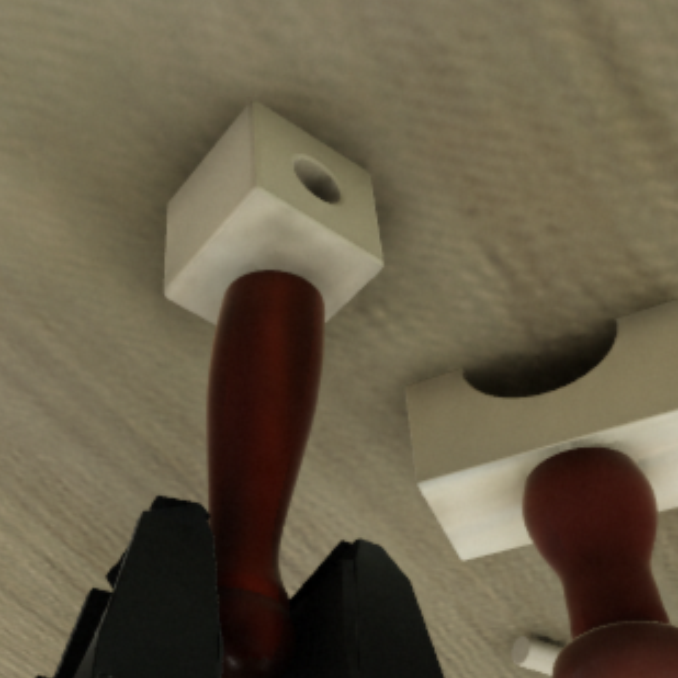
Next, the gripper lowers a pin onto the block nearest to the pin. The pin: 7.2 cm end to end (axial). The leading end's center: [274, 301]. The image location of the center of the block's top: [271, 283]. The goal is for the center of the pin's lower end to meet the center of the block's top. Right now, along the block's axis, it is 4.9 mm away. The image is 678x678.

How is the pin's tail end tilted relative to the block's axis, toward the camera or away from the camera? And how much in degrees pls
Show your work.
Leading end at [274, 301]
50 mm back along its center line: [241, 554]
If it were straight, that would be at [275, 522]
The difference has a component of 38.4 px away from the camera
At about 4.19 px/mm, that's 38.4 / 4.19 = 9.2 mm
Its tail end leans asin(9.2 / 50) = 11° that way, so its leading end points toward the camera
Answer: away, 11°

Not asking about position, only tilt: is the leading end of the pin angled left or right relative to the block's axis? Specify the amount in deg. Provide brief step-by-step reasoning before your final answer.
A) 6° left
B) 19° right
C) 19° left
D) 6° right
Leading end at [274, 301]
50 mm back along its center line: [241, 554]
If it were straight, that would be at [275, 522]
The difference has a component of 34.9 px left
At about 6.77 px/mm, that's 34.9 / 6.77 = 5.2 mm
Its tail end leans asin(5.2 / 50) = 6° that way, so its leading end points right
Answer: D
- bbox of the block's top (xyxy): [160, 188, 387, 366]
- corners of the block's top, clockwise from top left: [256, 188], [387, 268], [284, 366], [160, 298]
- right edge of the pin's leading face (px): [325, 304]
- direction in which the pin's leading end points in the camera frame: [0.16, -0.82, 0.54]
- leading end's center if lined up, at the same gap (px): [271, 301]
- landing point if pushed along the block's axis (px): [273, 283]
